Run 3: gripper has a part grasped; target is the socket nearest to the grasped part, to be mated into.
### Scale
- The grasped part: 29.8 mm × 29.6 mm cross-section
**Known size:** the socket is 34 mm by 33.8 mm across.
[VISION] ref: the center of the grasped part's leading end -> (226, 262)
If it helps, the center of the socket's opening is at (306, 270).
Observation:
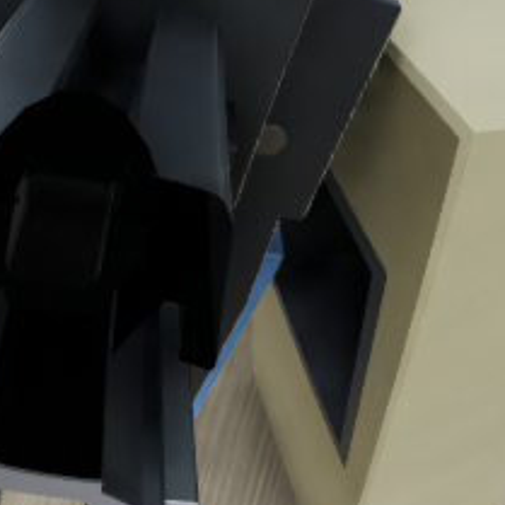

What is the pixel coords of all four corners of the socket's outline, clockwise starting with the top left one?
(277, 89), (372, 273), (339, 445), (271, 268)
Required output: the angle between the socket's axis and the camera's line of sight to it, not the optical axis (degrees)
76°
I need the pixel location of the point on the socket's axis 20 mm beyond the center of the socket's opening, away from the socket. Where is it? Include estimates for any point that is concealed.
(152, 297)
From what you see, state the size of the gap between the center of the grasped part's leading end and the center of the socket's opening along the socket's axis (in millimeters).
10 mm
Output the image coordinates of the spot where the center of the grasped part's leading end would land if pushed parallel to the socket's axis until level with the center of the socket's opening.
(298, 250)
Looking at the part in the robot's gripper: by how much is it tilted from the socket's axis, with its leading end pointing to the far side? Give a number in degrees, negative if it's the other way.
10
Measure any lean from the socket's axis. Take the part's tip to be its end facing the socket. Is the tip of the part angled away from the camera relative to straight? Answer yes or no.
yes
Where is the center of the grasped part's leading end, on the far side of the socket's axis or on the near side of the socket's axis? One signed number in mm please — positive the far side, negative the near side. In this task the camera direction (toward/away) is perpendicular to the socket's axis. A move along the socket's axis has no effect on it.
2
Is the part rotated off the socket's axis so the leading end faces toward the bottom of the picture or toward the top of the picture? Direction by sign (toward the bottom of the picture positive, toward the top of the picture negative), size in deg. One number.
23
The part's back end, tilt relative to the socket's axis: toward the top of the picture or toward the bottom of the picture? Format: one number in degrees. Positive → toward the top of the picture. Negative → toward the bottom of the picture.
23
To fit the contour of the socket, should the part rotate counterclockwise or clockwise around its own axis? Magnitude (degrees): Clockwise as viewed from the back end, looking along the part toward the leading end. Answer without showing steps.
clockwise, 2°
